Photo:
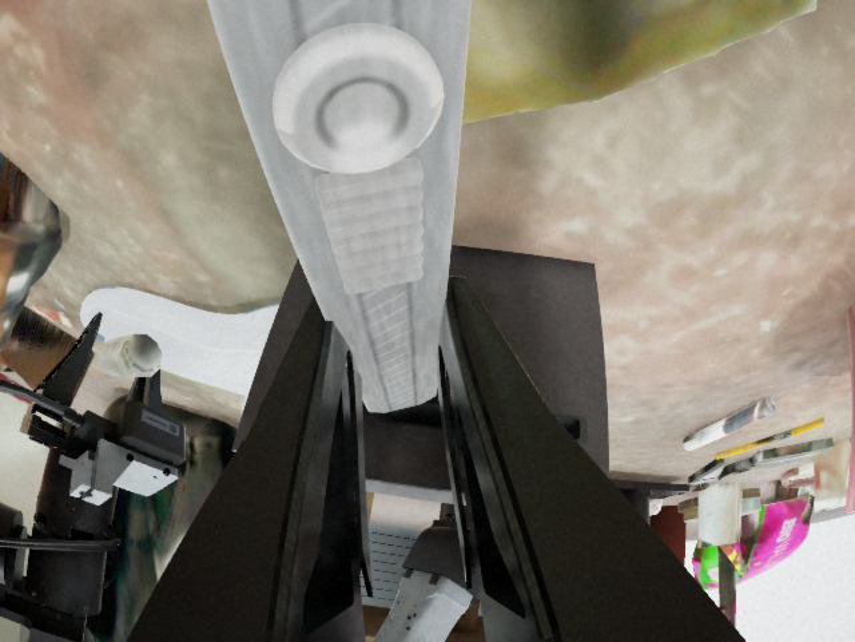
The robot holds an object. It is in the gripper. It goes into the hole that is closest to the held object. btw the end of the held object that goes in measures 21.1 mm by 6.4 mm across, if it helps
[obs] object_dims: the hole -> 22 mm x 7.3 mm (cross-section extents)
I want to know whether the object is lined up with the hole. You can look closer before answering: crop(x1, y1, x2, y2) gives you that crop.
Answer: crop(250, 160, 520, 430)
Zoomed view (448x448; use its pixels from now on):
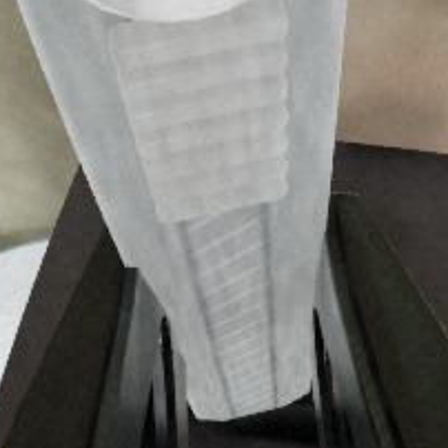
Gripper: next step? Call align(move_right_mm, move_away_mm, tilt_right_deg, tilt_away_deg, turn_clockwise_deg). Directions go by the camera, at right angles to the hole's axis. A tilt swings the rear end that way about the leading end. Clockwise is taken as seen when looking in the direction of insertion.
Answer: align(5.6, -4.1, 0, 4, 23)
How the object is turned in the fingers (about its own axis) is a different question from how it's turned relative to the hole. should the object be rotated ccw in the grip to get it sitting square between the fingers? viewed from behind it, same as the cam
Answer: no
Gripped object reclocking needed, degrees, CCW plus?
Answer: -9°
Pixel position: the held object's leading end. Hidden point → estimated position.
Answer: (251, 398)
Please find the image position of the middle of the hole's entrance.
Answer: (284, 421)
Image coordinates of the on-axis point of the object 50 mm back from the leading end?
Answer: (232, 273)
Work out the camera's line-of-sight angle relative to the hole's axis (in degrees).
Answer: 19 deg
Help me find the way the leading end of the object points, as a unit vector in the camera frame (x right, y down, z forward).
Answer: [-0.01, 0.47, 0.89]
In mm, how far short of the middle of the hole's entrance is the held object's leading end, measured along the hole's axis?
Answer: 2.5 mm
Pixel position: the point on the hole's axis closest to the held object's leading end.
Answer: (284, 416)
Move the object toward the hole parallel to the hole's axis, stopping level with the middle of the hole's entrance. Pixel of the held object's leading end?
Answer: (252, 403)
